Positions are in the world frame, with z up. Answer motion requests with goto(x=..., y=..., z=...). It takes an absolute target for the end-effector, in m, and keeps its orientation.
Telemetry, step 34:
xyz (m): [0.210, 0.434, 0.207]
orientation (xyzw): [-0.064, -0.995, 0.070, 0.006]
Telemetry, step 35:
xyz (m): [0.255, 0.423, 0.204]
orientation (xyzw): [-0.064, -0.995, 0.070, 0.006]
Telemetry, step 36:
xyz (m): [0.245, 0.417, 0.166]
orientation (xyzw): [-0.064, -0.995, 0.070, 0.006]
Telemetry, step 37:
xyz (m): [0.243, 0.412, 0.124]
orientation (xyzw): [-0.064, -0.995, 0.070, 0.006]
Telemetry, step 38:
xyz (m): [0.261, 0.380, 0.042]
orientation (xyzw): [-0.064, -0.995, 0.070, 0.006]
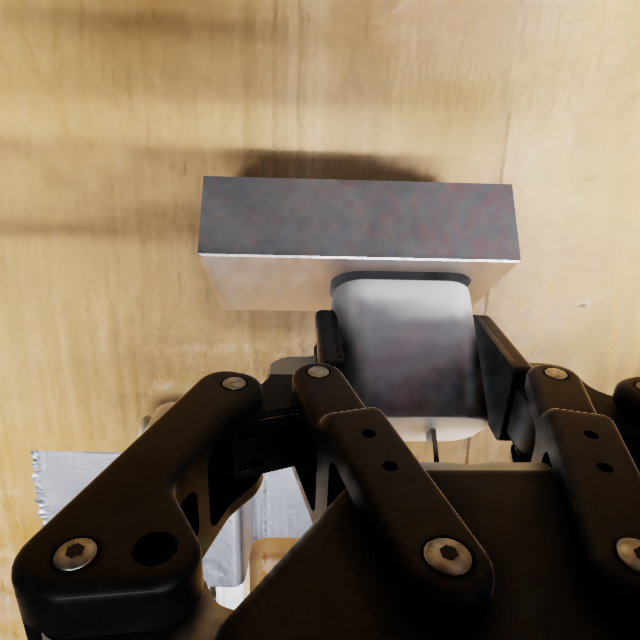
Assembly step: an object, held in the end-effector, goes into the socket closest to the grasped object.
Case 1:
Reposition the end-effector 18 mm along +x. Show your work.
Now at [0.261, 0.380, 0.042]
Move by [0.018, 0.000, 0.000]
x: 0.261 + 0.018 = 0.279
y: 0.380 + 0.000 = 0.380
z: 0.042 + 0.000 = 0.042
So: goto(x=0.279, y=0.380, z=0.042)
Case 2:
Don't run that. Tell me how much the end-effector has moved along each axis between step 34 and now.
[0.051, -0.054, -0.165]
